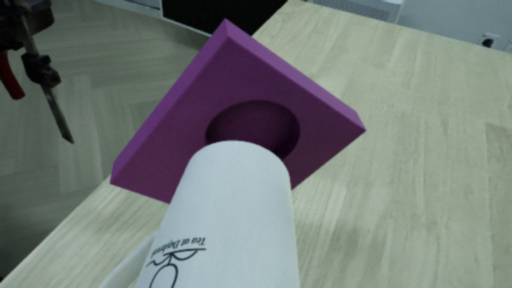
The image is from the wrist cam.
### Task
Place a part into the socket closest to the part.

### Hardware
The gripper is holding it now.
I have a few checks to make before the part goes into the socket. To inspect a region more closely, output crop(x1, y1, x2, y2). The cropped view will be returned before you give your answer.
crop(110, 18, 380, 288)
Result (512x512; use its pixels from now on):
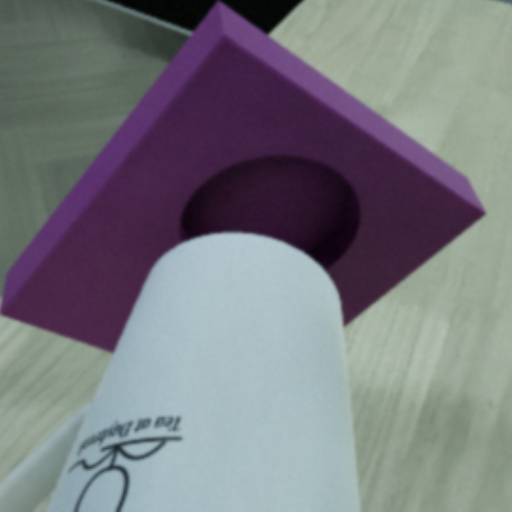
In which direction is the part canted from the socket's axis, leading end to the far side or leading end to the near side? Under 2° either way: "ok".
Far side
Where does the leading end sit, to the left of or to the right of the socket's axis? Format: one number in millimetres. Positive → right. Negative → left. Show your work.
Leading end at [244, 303], socket at [271, 228]
Gap along the axis ≈ 38.4 mm
Pushed straight in, it lands at [234, 228]
Its miss has a component of 36.5 px left
Scale that way ≈ 2.54 px/mm
Offset = 36.5 / 2.54 = 14.4 mm
Final answer: -14.4
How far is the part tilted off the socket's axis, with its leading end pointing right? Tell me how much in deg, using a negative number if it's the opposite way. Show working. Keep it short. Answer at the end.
Leading end at [244, 303]
50 mm back along its center line: [222, 424]
If it were straight, that would be at [261, 430]
The difference has a component of 37.3 px left
At about 3.37 px/mm, that's 37.3 / 3.37 = 11.1 mm
Its back end leans asin(11.1 / 50) = 13° that way, so its leading end points right
Final answer: 13
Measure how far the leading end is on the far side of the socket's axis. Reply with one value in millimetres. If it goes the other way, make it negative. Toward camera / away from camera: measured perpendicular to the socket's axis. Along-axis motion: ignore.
-3.0
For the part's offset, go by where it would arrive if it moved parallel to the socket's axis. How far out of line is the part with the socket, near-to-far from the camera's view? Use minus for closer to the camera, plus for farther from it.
-3.0 mm
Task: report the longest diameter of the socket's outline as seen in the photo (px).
182 px
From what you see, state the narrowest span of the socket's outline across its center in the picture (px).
131 px
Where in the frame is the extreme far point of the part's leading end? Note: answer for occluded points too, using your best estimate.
[254, 365]
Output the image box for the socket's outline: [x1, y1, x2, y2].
[179, 155, 360, 289]
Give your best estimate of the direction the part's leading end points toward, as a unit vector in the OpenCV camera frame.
[0.09, -0.65, 0.76]
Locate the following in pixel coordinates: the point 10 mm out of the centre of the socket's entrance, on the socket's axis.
[274, 246]
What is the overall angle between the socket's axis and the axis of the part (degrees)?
14°
